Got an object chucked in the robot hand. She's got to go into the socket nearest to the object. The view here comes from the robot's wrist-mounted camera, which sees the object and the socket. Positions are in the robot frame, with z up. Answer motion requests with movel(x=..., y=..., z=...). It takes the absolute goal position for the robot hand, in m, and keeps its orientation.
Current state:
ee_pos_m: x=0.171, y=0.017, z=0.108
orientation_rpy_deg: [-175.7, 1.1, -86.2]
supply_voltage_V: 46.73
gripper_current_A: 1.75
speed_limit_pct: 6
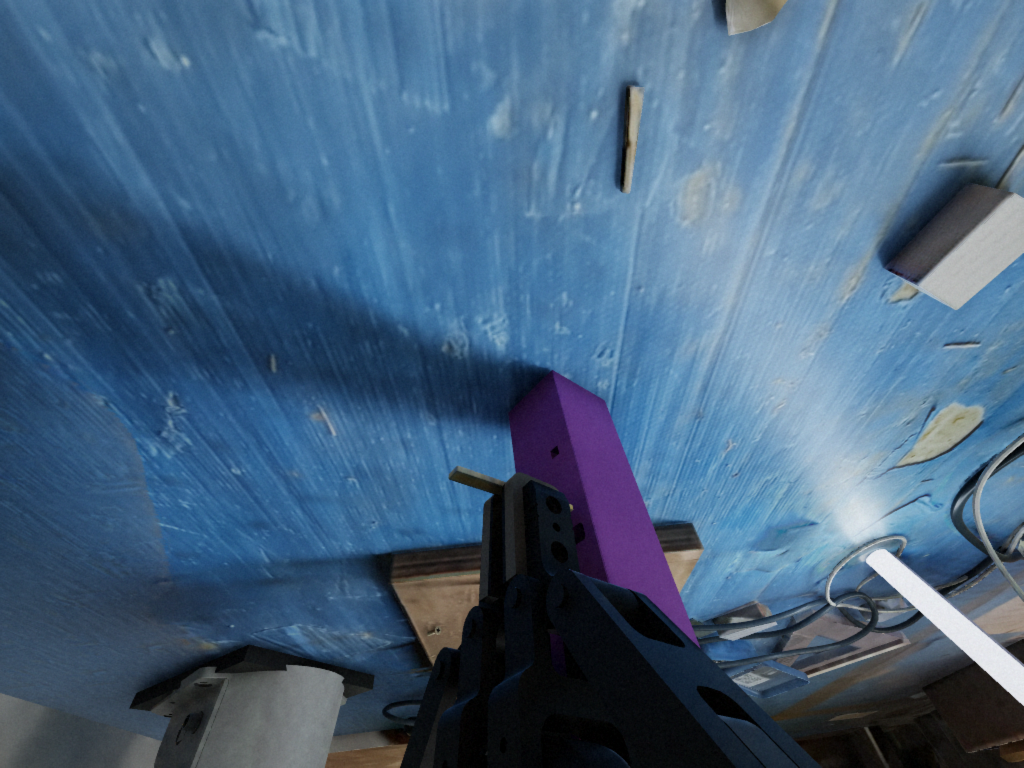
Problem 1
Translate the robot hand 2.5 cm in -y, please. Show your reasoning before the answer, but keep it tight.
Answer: Now at x=0.171, y=0.017, z=0.108
Move by x=0.000, y=-0.025, z=0.000
x: 0.171 + 0.000 = 0.171
y: 0.017 - 0.025 = -0.008
z: 0.108 + 0.000 = 0.108
=> movel(x=0.171, y=-0.008, z=0.108)
